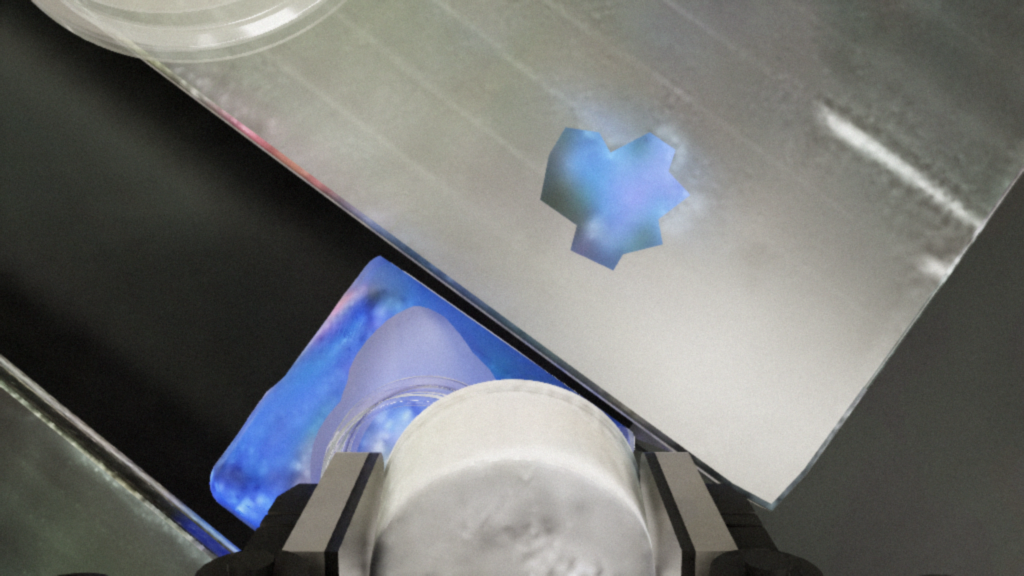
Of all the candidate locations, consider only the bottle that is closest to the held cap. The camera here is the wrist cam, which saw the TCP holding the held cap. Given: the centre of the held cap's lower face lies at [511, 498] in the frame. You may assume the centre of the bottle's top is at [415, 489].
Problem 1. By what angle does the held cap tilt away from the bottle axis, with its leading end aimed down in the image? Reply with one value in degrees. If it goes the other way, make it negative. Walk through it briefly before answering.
Leading end at [511, 498]
20 mm back along its center line: [512, 572]
If it were straight, that would be at [511, 513]
The difference has a component of 60.5 px down in the image
At about 7.44 px/mm, that's 60.5 / 7.44 = 8.1 mm
Its back end leans asin(8.1 / 20) = 24° that way, so its leading end points up in the image
=> -24

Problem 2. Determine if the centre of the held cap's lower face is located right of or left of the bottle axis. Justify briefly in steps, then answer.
Leading end at [511, 498], bottle at [415, 489]
Gap along the axis ≈ 19.5 mm
Pushed straight on, it lands at [511, 486]
Its miss has a component of 96.2 px right
Scale that way ≈ 5.68 px/mm
Offset = 96.2 / 5.68 = 16.9 mm
=> right
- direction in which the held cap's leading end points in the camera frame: [-0.01, -0.31, 0.95]
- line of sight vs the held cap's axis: 30°
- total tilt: 24°
